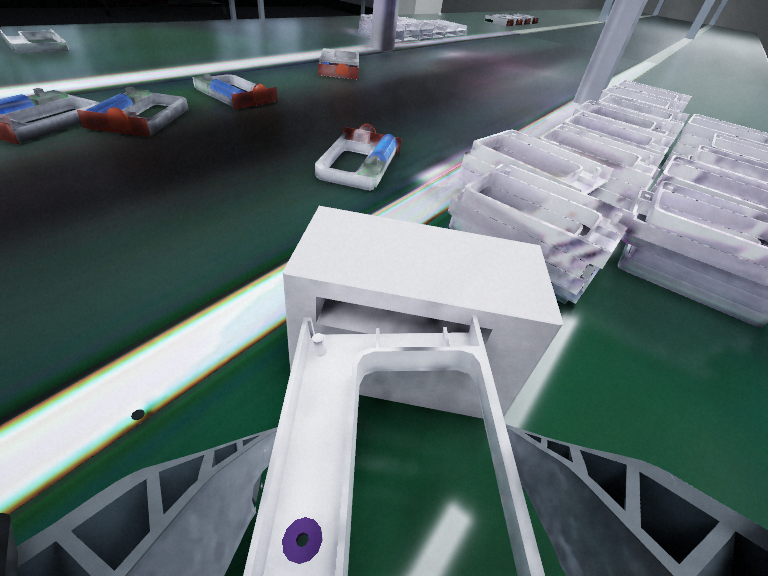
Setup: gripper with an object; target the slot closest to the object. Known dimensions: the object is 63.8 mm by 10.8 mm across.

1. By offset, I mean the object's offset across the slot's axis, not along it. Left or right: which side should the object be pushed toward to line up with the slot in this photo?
right

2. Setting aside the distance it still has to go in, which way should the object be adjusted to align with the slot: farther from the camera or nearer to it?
Farther

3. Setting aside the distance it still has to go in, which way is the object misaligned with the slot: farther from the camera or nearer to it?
Nearer

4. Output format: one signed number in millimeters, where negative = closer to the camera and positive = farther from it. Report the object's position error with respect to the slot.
-4.4

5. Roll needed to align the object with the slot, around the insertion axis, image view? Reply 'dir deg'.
cw 8

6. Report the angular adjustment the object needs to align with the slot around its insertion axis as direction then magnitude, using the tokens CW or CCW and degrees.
CW 8

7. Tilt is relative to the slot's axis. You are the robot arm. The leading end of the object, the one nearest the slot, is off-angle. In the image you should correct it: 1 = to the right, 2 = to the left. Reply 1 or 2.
1

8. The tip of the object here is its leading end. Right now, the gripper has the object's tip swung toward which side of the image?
Left

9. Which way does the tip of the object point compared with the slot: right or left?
Left
